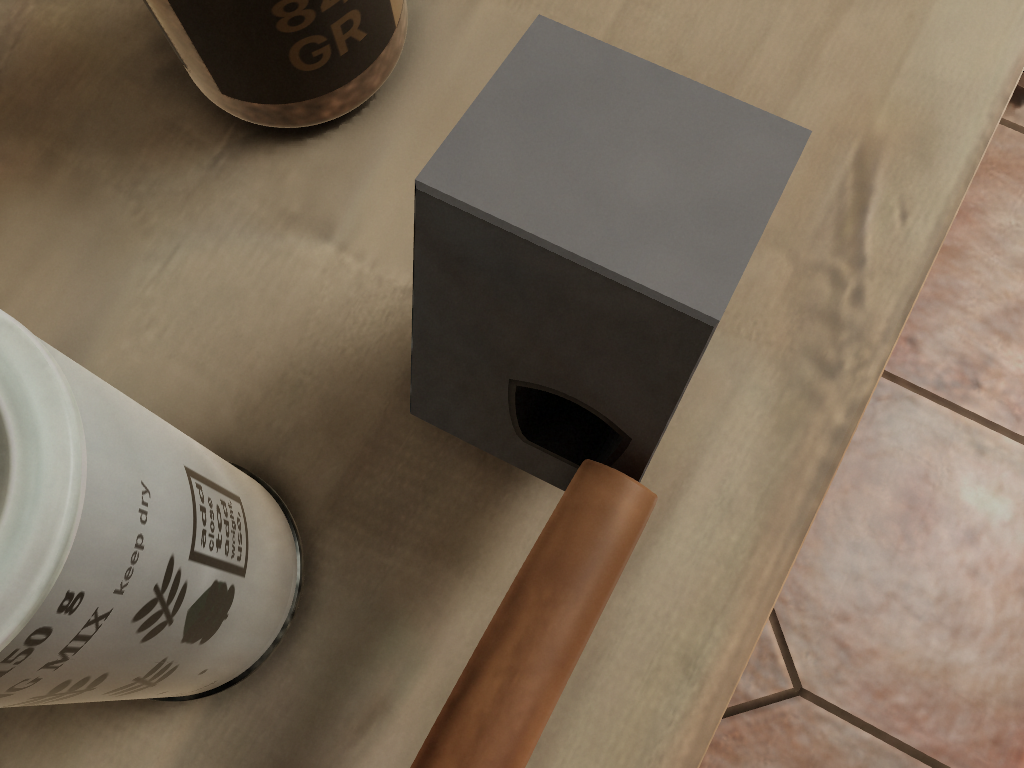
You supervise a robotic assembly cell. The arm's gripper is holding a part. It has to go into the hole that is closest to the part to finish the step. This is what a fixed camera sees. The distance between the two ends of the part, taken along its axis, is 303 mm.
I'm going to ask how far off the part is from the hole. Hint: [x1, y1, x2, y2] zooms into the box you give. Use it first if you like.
[290, 220, 820, 750]
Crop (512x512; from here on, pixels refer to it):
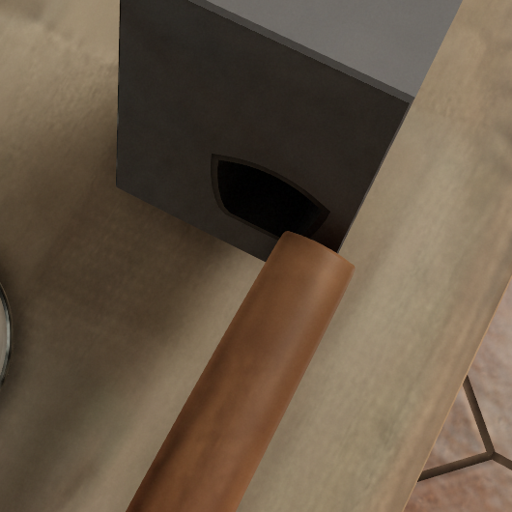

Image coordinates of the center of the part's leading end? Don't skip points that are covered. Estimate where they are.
[318, 253]

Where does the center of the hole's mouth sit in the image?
[264, 202]

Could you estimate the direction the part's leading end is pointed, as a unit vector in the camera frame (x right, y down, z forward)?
[0.48, -0.82, 0.30]

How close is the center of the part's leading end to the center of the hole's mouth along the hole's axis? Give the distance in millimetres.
3 mm

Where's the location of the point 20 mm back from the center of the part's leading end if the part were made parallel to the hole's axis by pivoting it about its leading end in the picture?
[264, 361]

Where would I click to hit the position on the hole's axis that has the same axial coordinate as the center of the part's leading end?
[256, 216]

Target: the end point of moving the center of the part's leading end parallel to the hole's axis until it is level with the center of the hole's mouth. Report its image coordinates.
[325, 239]

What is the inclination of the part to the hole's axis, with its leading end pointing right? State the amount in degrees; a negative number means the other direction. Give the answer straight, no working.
1.0

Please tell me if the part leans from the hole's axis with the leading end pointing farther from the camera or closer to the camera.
closer

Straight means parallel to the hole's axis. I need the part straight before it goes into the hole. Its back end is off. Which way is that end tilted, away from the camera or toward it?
Away from the camera.

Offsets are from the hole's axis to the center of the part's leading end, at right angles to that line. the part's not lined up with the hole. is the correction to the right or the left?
to the left

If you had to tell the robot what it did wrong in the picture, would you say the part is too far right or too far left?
I'd say it's too far right.

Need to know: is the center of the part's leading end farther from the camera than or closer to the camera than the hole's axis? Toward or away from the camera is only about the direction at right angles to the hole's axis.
farther

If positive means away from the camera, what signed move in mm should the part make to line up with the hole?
-2 mm
